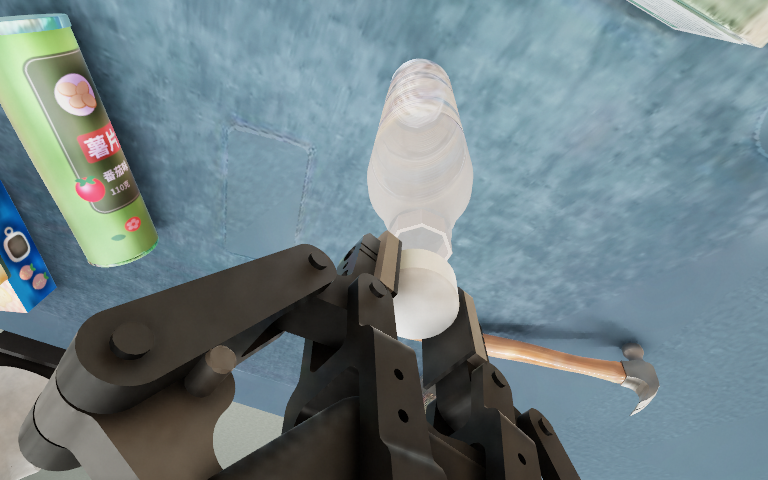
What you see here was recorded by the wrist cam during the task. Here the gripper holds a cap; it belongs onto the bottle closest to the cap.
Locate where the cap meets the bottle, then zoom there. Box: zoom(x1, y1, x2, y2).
zoom(340, 180, 510, 350)
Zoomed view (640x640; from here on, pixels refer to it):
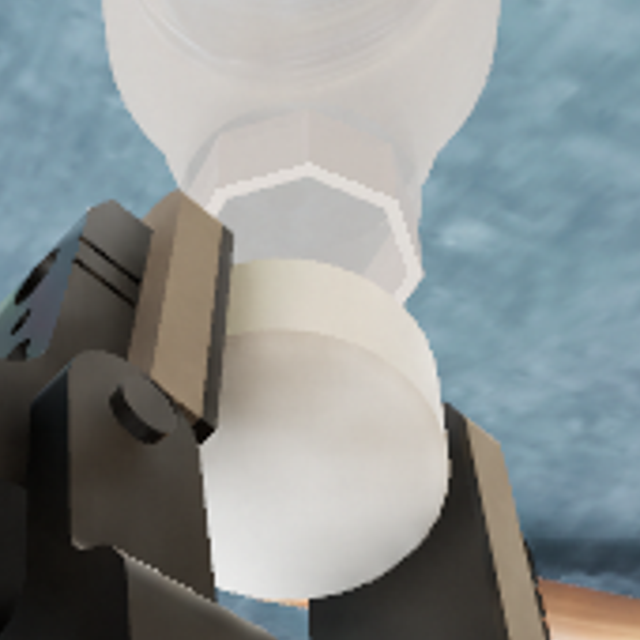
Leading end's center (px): x=283, y=392
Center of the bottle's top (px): x=299, y=267
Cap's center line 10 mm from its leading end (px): x=281, y=451
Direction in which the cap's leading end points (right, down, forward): [0.08, -0.46, 0.89]
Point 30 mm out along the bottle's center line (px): x=300, y=472
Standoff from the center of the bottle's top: 10.4 mm
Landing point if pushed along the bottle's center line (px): x=283, y=328
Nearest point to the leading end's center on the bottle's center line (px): x=299, y=330

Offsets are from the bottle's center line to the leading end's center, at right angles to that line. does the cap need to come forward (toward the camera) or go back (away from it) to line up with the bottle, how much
forward, 7.8 mm

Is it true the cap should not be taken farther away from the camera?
Yes

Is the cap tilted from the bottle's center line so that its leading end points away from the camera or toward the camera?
Away

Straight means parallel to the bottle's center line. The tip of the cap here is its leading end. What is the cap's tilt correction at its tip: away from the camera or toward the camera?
The tip needs 7° toward the camera.

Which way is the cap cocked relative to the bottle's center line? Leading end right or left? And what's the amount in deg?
0°

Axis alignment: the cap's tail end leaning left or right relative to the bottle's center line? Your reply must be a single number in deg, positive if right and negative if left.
0
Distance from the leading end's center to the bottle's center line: 8.0 mm
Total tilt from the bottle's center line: 7°
